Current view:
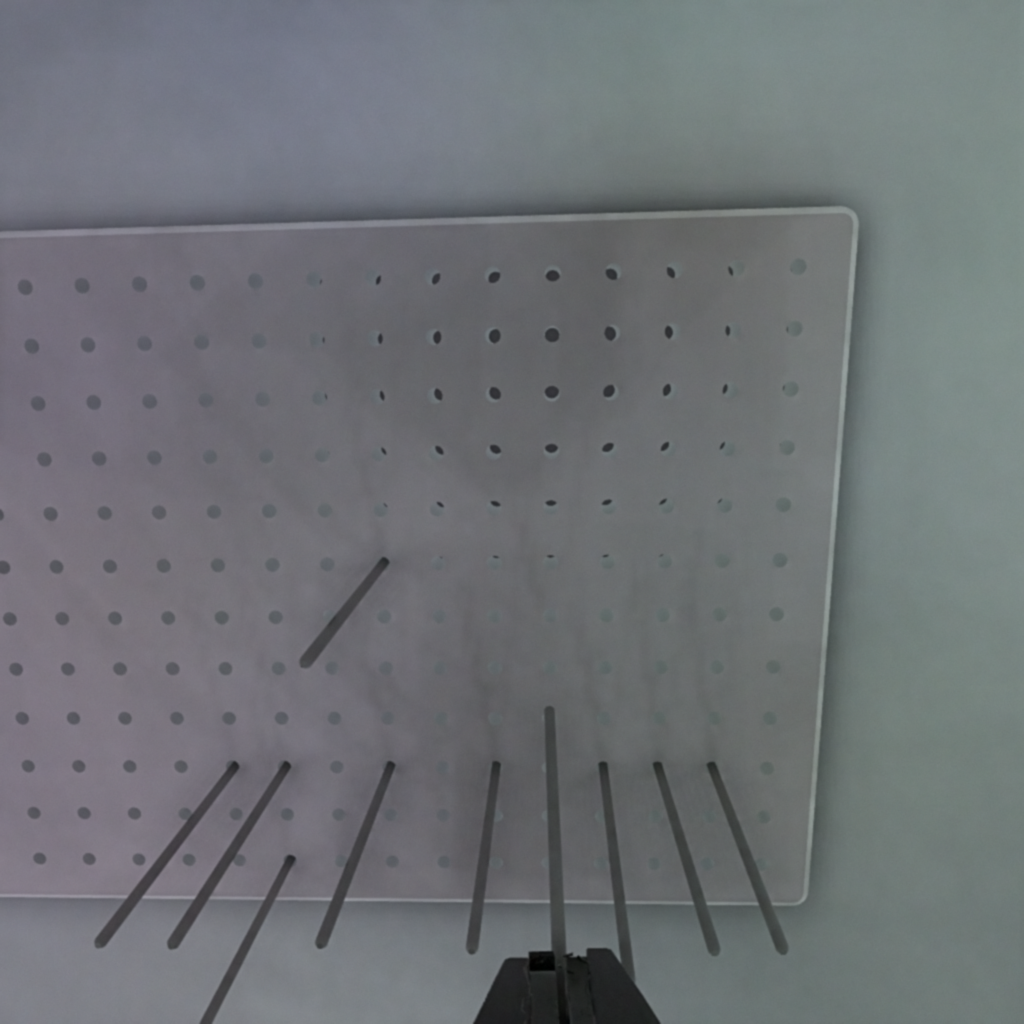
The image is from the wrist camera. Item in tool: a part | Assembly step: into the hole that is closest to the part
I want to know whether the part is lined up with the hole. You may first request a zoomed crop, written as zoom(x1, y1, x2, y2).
zoom(450, 580, 720, 850)
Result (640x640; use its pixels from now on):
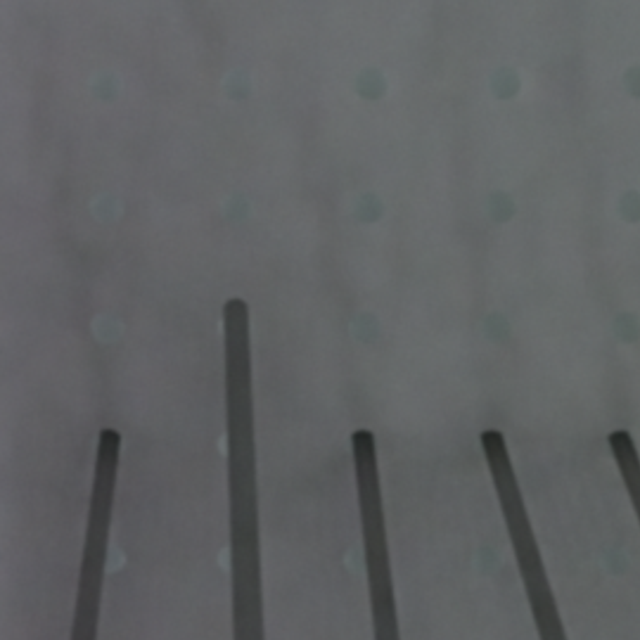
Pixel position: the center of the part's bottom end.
[235, 303]
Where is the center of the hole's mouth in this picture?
[236, 207]
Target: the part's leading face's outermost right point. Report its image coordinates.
[248, 303]
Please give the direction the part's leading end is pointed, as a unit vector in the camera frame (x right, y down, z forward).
[0.02, -0.40, 0.92]
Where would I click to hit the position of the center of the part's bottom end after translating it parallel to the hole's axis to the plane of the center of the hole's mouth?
[235, 212]
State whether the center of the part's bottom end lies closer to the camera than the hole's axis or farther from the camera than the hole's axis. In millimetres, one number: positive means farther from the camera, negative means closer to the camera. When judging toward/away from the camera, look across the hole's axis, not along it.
0
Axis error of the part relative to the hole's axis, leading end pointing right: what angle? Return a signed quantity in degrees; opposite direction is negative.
-1
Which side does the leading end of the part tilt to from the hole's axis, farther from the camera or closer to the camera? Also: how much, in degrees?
12° closer
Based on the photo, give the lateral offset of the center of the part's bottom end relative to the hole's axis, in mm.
0
